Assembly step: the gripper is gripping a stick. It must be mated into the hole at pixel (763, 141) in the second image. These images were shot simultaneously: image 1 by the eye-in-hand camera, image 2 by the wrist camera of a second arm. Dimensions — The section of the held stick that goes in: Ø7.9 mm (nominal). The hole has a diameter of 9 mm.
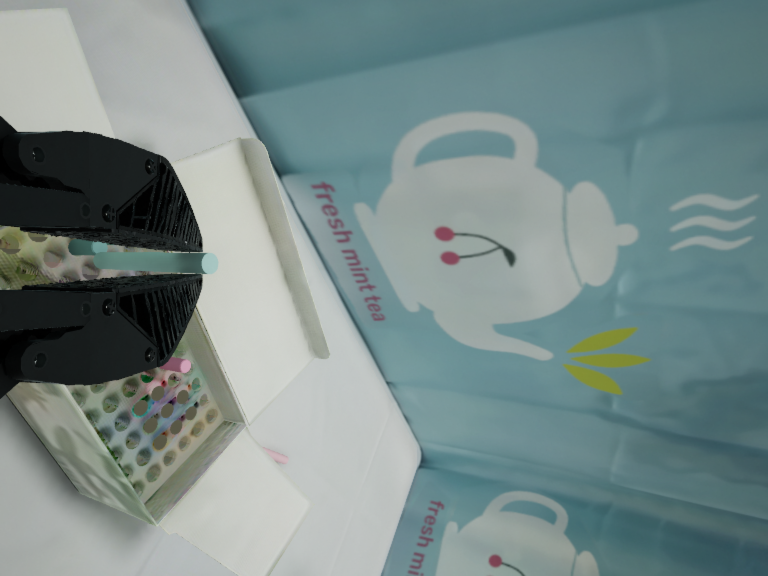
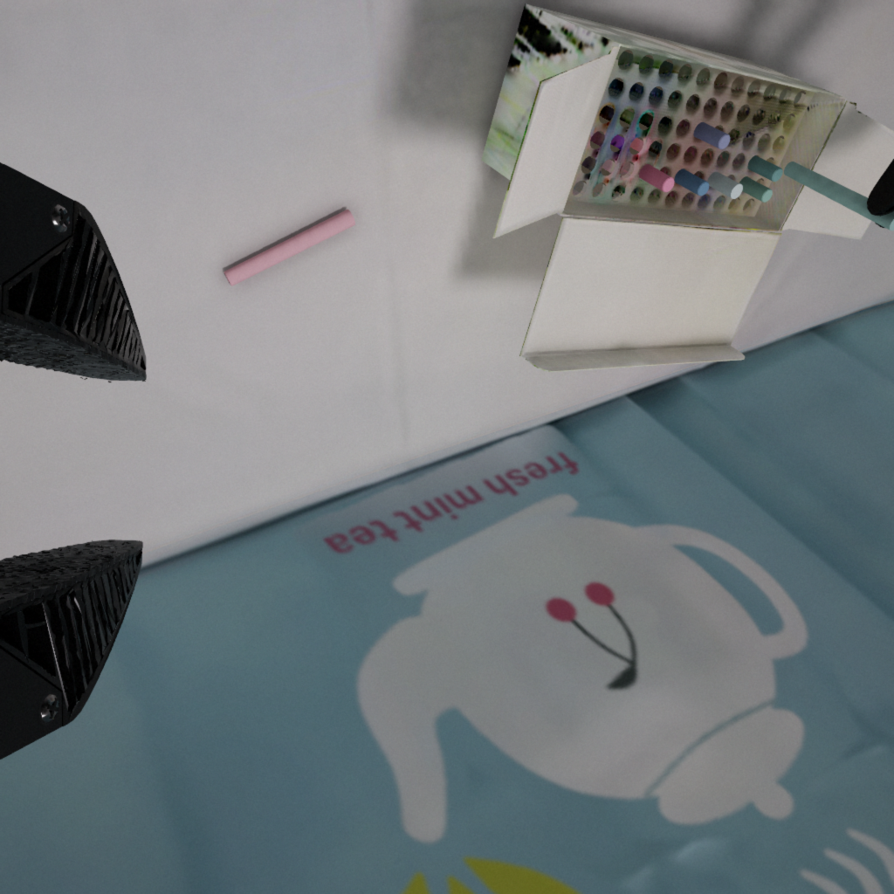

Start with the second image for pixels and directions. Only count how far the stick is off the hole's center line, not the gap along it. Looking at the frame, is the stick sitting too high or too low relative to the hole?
Too low
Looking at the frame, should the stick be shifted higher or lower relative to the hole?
Higher
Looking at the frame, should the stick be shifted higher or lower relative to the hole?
Higher
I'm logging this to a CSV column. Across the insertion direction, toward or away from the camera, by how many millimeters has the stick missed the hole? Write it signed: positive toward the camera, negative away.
2.5
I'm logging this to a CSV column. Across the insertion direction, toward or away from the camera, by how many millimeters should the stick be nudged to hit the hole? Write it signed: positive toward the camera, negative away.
-2.5
